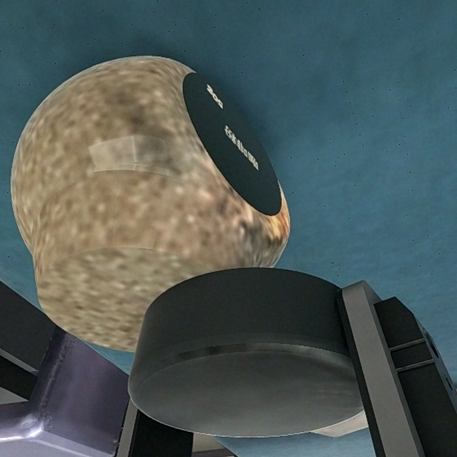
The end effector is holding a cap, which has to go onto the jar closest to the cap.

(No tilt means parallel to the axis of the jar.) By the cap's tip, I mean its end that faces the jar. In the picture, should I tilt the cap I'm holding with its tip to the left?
Yes
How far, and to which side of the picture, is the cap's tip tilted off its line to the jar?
2° to the right
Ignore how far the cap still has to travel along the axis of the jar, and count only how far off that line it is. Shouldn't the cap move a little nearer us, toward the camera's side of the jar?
Yes
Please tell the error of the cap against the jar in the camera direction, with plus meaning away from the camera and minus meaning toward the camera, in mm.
+8 mm
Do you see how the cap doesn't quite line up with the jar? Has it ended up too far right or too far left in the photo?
It's ended up too far right.
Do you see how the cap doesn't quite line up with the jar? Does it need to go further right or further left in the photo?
It needs to go further left.
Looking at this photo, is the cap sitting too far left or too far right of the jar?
It's sitting too far right.
